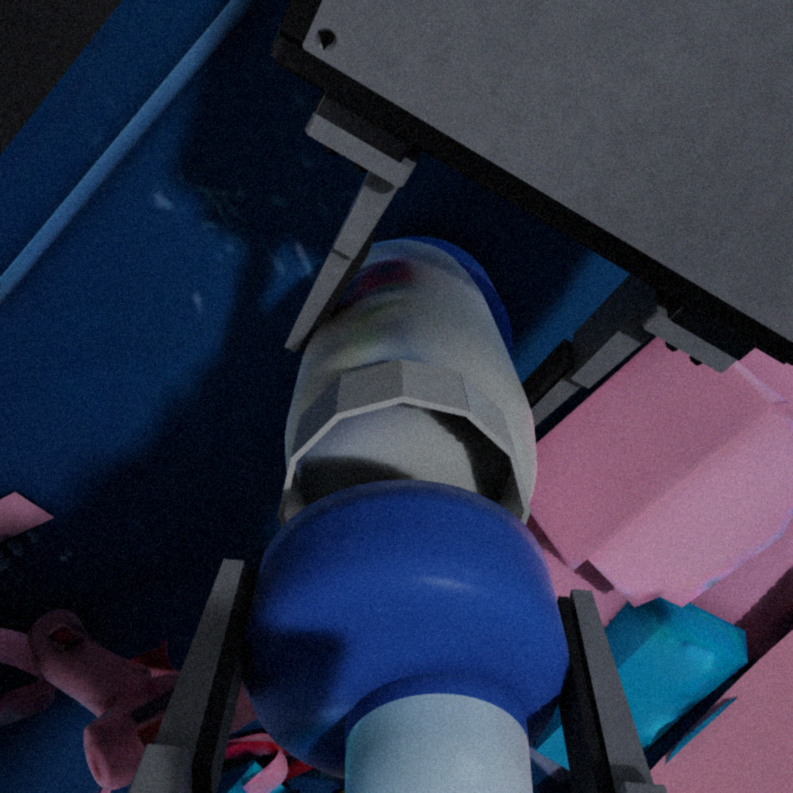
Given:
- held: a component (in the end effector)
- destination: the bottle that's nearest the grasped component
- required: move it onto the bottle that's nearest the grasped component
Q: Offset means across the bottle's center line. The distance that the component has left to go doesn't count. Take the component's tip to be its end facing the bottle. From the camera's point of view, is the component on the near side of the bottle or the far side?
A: The far side.

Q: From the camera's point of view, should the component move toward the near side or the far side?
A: Toward the near side.

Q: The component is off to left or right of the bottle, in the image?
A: Left

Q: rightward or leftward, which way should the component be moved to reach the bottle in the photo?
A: rightward

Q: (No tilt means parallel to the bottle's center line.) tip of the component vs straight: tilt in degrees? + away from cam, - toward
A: -10°

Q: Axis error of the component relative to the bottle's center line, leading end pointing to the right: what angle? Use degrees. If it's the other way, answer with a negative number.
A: 1

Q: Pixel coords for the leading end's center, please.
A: (403, 594)

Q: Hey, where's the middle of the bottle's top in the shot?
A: (404, 513)

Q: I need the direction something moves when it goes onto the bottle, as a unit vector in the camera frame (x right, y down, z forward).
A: [-0.02, -0.38, 0.92]

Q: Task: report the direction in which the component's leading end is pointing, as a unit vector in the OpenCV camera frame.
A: [0.00, -0.54, 0.84]

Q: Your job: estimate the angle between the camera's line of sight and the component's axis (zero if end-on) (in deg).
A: 46

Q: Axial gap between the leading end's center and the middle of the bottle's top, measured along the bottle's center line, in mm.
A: 13 mm

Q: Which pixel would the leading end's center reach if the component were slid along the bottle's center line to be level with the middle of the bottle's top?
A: (402, 558)

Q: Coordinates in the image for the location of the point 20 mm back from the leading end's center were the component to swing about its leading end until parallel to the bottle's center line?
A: (406, 658)
